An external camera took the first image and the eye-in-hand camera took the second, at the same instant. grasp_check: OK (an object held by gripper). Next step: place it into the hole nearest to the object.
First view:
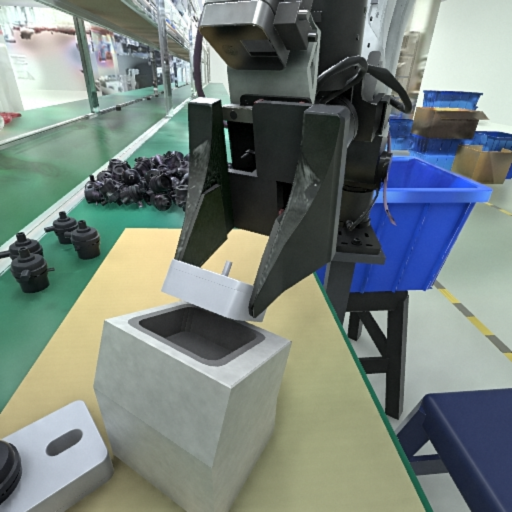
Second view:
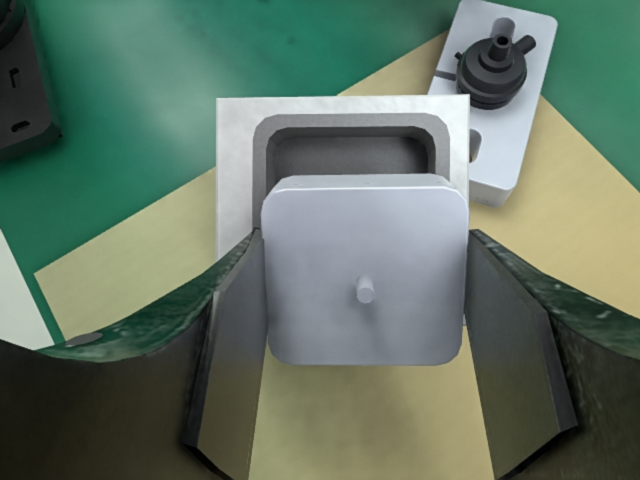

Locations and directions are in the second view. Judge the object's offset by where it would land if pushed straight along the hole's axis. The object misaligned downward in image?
Yes

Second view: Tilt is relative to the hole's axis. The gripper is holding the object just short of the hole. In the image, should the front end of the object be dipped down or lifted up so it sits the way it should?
down

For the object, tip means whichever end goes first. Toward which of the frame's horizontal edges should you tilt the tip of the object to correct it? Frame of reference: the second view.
Toward the bottom edge

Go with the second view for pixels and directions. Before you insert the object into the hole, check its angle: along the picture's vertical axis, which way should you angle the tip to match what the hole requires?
Down

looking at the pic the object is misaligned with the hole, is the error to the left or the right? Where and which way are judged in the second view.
to the right

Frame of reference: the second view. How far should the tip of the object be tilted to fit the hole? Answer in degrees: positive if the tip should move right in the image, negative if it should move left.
+2°

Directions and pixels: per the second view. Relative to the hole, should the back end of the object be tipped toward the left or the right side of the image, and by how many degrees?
Toward the left side, 2 degrees

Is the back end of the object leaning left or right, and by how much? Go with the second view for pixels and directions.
Right, 2°
